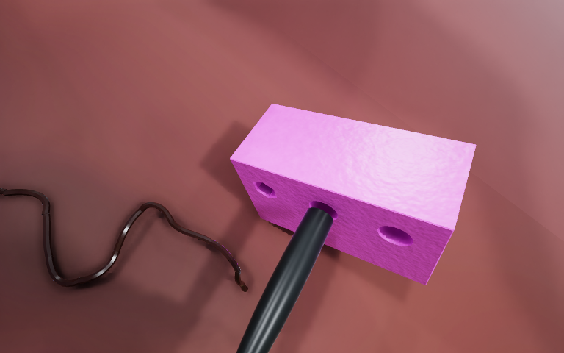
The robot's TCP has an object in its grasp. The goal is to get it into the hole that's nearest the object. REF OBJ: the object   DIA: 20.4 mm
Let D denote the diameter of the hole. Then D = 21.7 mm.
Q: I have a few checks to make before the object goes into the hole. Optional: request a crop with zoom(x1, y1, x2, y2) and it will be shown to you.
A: zoom(210, 180, 380, 350)
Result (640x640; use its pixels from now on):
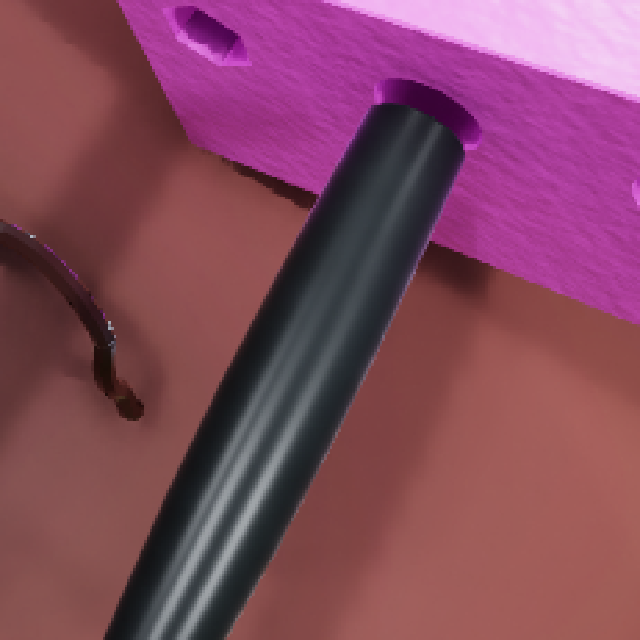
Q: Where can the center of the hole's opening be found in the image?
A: (427, 115)
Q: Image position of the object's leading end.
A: (417, 132)
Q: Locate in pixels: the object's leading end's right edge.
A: (466, 158)
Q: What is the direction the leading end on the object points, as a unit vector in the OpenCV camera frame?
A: [0.47, -0.76, 0.45]
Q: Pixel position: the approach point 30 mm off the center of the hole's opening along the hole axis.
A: (354, 255)
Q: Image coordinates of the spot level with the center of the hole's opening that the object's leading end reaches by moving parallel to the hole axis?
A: (428, 110)
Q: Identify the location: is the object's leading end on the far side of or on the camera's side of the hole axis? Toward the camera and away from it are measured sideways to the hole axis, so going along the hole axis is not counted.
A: Camera's side
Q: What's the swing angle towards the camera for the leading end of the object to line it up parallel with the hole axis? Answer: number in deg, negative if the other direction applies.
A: -1
